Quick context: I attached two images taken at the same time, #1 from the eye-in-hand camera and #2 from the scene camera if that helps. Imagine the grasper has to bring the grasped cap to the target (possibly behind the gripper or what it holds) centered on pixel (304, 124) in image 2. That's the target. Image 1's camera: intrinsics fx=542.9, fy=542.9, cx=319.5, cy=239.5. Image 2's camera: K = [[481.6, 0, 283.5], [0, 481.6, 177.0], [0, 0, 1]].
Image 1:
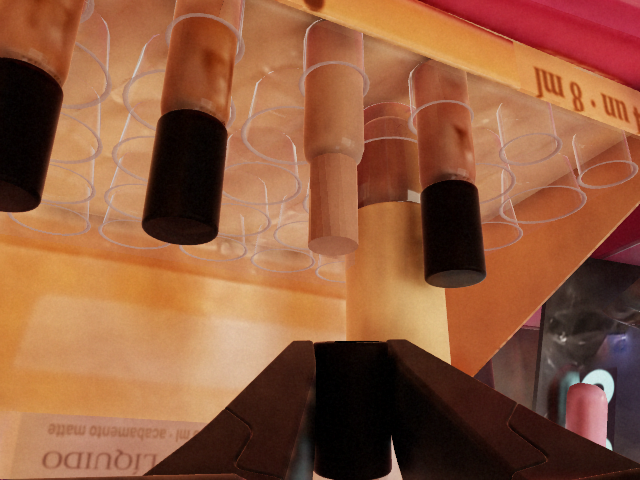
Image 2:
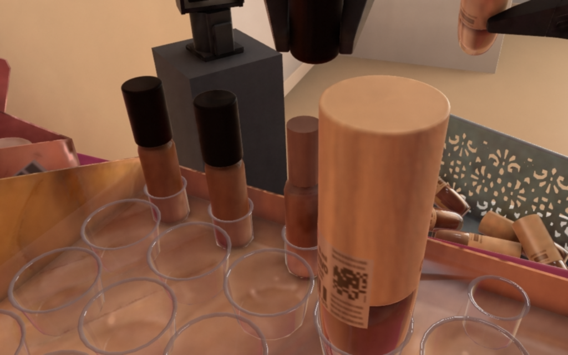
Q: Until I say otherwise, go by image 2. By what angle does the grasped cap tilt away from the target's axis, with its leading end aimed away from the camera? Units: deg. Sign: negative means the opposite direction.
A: 15
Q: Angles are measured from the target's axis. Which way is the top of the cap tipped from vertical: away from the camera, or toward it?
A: toward
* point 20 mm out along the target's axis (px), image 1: (332, 336)
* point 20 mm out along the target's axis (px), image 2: (303, 62)
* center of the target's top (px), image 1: (333, 246)
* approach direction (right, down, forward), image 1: [0.01, -0.92, 0.40]
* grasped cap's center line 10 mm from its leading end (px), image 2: (315, 19)
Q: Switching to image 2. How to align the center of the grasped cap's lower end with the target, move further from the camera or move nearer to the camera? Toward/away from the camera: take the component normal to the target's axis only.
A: nearer
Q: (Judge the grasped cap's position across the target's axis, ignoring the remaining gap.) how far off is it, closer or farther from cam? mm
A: farther, 4.5 mm
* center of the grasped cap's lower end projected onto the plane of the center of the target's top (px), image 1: (349, 237)
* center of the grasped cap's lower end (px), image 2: (314, 49)
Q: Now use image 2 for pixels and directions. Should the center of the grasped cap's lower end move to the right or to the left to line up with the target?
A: left
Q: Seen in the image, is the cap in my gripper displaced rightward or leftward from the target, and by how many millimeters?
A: Rightward, 3.4 mm
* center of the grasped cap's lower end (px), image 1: (350, 341)
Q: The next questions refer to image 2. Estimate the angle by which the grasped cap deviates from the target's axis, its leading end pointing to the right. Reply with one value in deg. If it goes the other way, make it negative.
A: -1
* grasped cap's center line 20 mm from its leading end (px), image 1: (352, 449)
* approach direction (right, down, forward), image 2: [0.04, 0.82, 0.58]
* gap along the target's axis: 2.20 cm
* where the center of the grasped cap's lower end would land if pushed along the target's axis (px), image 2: (314, 116)
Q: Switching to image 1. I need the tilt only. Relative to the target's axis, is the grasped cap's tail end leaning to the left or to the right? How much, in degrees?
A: right, 1°
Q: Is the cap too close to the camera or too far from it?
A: Too close
